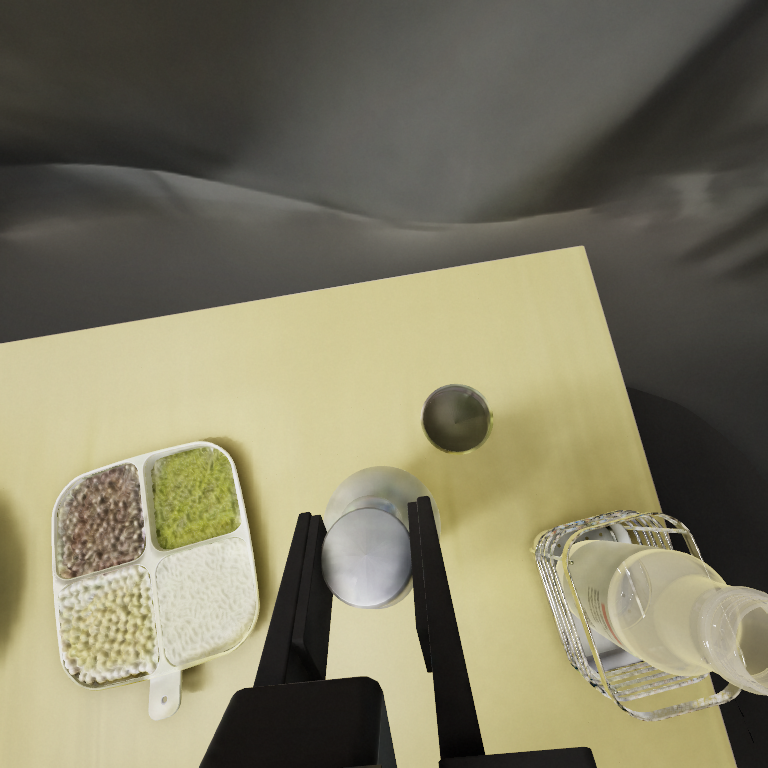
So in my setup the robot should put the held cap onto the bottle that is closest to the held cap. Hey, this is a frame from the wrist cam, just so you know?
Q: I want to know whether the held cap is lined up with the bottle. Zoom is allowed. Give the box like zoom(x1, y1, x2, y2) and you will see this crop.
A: zoom(280, 490, 490, 700)
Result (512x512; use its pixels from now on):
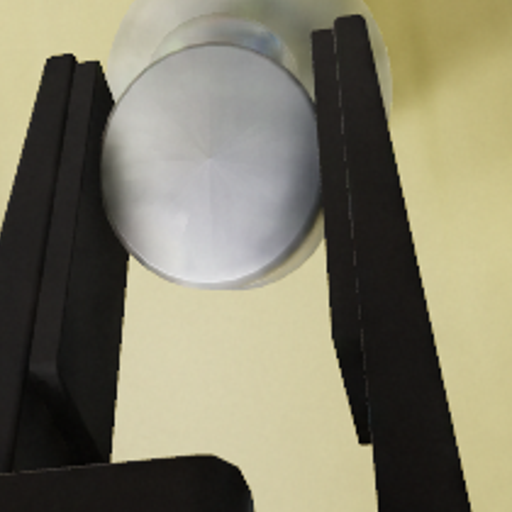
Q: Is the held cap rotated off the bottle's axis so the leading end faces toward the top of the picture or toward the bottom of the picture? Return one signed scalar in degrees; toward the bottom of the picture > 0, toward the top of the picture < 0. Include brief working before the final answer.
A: Leading end at (238, 176)
20 mm back along its center line: (213, 160)
If it were straight, that would be at (224, 191)
The difference has a component of 30.2 px toward the top of the picture
At about 8.62 px/mm, that's 30.2 / 8.62 = 3.5 mm
Its tail end leans asin(3.5 / 20) = 10° that way, so its leading end points toward the bottom of the picture
Answer: 10
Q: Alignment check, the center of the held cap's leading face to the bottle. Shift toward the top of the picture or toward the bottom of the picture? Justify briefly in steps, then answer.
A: Leading end at (238, 176), bottle at (219, 92)
Gap along the axis ≈ 37.8 mm
Pushed straight on, it lands at (258, 155)
Its miss has a component of 63.1 px toward the bottom of the picture
Scale that way ≈ 6.07 px/mm
Offset = 63.1 / 6.07 = 10.4 mm
Answer: up
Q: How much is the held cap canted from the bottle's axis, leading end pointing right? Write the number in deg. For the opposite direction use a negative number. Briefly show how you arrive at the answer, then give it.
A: Leading end at (238, 176)
20 mm back along its center line: (213, 160)
If it were straight, that would be at (224, 191)
The difference has a component of 11.2 px left
At about 8.04 px/mm, that's 11.2 / 8.04 = 1.4 mm
Its tail end leans asin(1.4 / 20) = 4° that way, so its leading end points right
Answer: 4
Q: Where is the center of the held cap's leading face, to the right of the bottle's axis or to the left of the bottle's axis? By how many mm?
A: right, 6.9 mm
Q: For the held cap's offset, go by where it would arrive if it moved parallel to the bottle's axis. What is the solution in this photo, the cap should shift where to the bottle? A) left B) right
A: A
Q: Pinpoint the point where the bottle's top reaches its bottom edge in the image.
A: (218, 175)
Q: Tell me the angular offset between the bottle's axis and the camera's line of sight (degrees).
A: 6°
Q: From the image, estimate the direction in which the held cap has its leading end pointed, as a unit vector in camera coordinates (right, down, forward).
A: [0.14, 0.44, 0.89]
